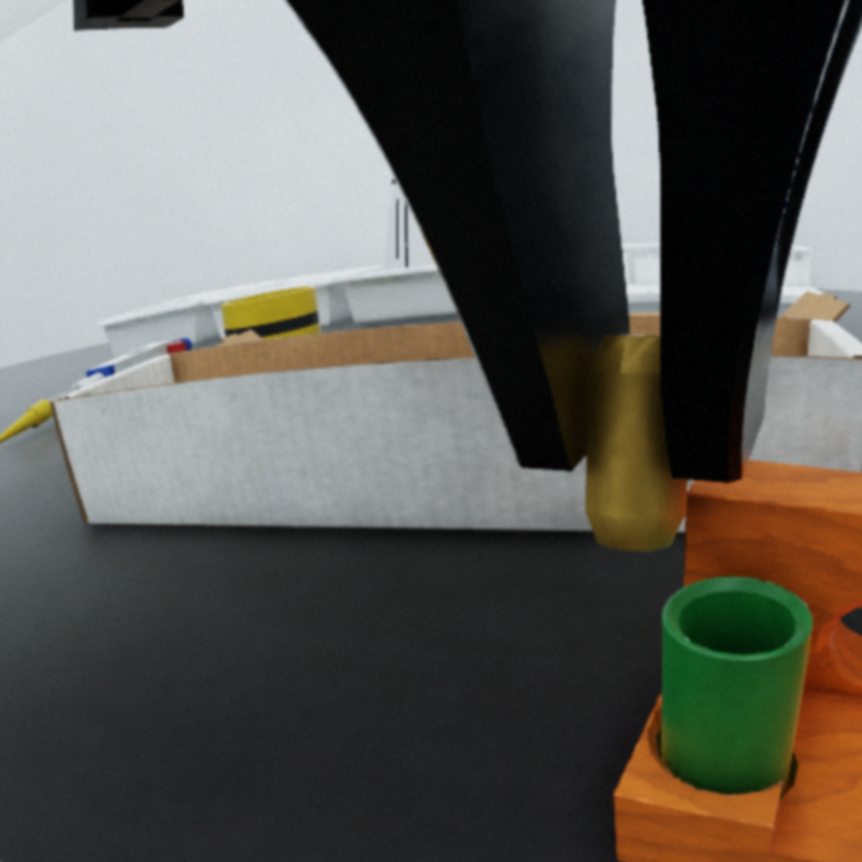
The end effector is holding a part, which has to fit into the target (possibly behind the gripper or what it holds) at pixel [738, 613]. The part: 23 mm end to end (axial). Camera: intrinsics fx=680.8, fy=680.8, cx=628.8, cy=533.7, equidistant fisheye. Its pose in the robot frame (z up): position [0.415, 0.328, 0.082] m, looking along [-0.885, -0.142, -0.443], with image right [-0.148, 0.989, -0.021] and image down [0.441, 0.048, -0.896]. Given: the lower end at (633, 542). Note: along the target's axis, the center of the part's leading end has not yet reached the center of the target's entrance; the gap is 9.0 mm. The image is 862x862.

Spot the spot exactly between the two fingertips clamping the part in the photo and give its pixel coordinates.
(647, 436)
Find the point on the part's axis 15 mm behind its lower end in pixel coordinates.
(638, 409)
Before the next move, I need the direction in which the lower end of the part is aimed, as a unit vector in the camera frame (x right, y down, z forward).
[-0.03, 0.97, 0.24]
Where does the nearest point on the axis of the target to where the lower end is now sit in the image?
(742, 545)
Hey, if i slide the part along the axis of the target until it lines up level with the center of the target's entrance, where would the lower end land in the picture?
(635, 609)
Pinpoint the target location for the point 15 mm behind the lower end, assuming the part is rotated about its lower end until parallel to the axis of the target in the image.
(631, 414)
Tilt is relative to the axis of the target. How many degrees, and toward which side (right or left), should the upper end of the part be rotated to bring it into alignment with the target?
2° to the left
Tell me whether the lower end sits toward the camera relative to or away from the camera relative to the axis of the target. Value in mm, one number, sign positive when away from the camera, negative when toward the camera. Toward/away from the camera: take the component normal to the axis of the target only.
0
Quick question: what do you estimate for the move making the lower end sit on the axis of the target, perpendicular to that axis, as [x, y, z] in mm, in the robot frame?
[-0.5, 12.3, 0.0]
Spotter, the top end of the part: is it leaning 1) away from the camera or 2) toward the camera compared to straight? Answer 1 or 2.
1
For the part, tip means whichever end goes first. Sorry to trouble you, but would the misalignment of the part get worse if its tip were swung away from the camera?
No
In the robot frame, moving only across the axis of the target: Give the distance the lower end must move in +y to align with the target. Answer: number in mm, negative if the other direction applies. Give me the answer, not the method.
12
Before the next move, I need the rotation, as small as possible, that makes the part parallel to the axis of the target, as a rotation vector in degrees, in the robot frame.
[1, 13, 0]
